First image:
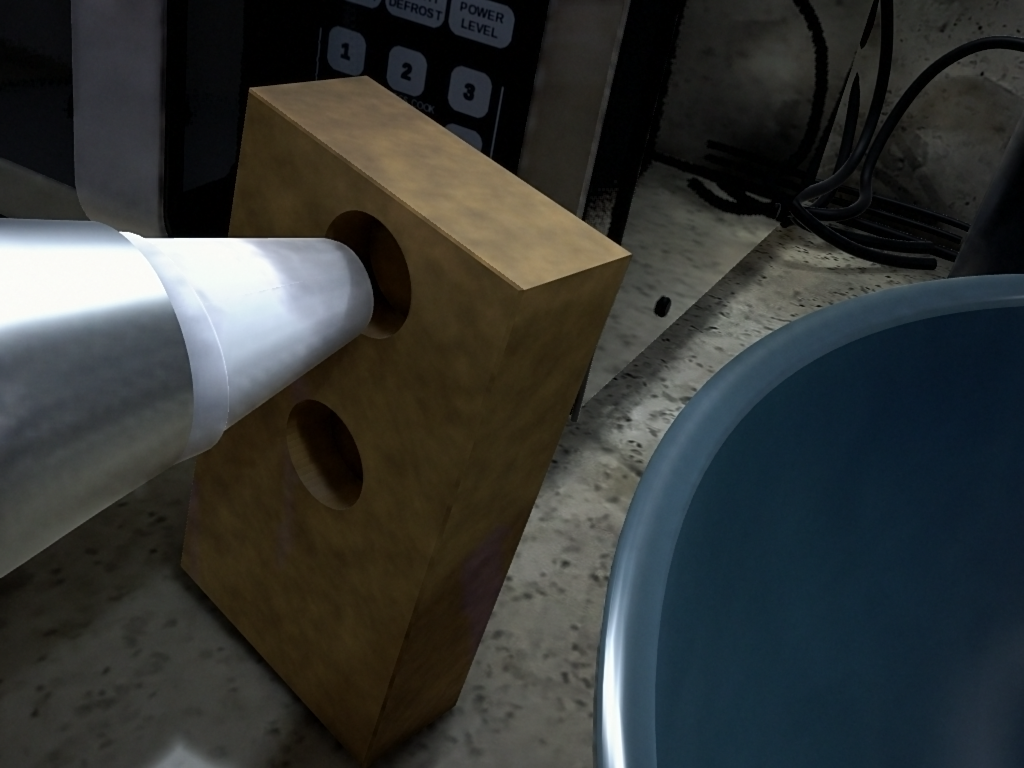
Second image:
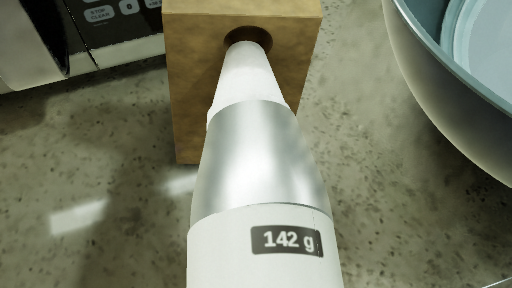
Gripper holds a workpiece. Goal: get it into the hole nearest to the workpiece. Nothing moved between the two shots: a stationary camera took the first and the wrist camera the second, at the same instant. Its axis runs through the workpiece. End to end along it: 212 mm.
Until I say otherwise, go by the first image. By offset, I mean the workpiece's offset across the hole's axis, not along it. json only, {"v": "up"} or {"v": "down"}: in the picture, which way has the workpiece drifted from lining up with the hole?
{"v": "down"}

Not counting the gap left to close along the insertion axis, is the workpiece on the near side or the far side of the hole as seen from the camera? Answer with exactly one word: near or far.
far

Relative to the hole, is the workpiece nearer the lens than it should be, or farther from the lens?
Farther
